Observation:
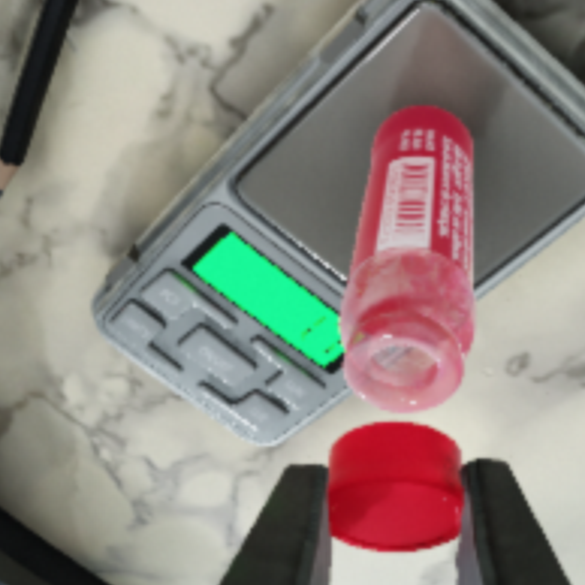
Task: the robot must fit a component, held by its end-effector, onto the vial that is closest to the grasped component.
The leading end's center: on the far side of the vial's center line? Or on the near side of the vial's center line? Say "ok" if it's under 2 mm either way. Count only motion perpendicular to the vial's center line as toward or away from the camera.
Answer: far side
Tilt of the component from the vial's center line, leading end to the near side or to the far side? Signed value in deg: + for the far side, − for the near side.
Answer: -8
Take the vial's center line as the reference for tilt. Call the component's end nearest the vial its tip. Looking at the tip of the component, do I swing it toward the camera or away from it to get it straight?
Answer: Away
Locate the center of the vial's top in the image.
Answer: (402, 374)
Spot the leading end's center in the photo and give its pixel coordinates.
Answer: (395, 456)
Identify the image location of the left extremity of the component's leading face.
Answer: (328, 453)
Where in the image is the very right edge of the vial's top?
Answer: (463, 379)
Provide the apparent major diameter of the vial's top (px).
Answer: 121 px
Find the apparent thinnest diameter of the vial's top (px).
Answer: 86 px
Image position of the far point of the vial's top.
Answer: (398, 416)
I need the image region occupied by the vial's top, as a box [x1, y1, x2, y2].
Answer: [342, 329, 463, 416]
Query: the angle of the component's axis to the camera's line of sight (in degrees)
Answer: 57°
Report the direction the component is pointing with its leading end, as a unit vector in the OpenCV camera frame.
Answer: [0.02, -0.56, 0.83]
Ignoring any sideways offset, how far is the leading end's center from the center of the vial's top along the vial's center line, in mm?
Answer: 11 mm
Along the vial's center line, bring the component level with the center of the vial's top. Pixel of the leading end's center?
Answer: (401, 392)
